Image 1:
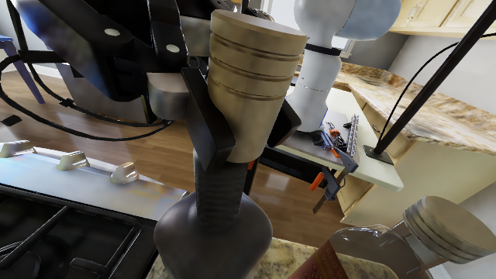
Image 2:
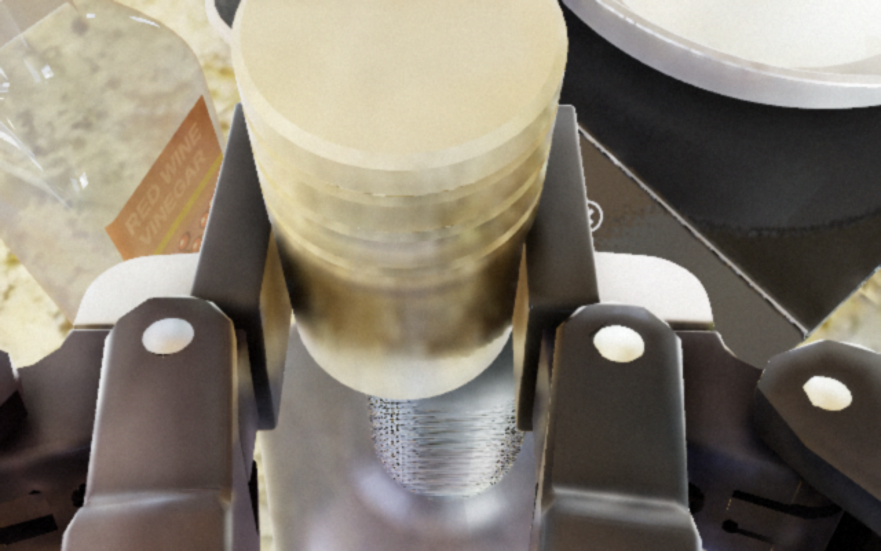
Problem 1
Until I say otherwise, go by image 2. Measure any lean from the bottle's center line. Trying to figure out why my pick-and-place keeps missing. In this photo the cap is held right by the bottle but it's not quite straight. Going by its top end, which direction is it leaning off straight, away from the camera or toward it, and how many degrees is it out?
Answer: Away from the camera, 6°

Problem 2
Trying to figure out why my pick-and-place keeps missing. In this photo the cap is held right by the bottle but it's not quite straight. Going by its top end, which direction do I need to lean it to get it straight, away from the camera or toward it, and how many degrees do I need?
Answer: Toward the camera, 6°

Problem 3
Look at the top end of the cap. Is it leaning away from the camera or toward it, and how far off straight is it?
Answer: Away from the camera, 6 degrees

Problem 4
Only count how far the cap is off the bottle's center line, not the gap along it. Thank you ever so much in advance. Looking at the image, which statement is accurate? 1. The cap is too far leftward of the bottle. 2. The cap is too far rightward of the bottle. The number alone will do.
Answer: 1

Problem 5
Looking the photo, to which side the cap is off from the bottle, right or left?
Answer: Left

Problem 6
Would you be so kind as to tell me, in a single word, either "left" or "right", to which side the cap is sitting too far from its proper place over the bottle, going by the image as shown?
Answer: left
